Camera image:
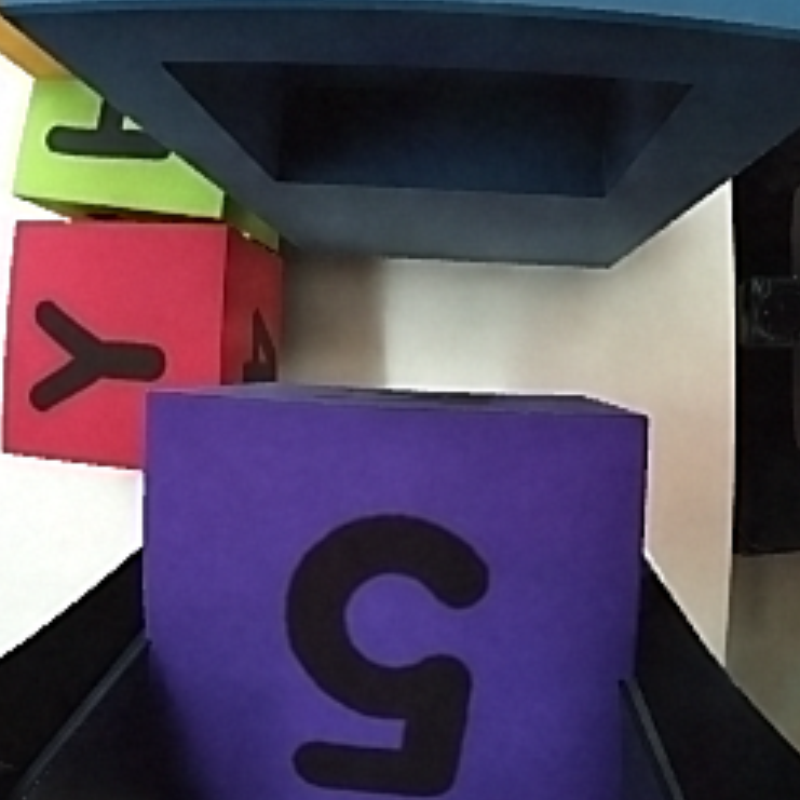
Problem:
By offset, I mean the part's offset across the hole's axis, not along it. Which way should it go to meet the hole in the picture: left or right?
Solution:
Right
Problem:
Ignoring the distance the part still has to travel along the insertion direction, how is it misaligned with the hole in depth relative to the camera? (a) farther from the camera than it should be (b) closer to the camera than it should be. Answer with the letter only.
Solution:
a
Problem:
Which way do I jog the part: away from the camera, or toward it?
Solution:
toward
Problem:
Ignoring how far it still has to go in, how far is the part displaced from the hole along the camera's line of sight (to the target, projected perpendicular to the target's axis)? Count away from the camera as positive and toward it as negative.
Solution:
+7.4 mm
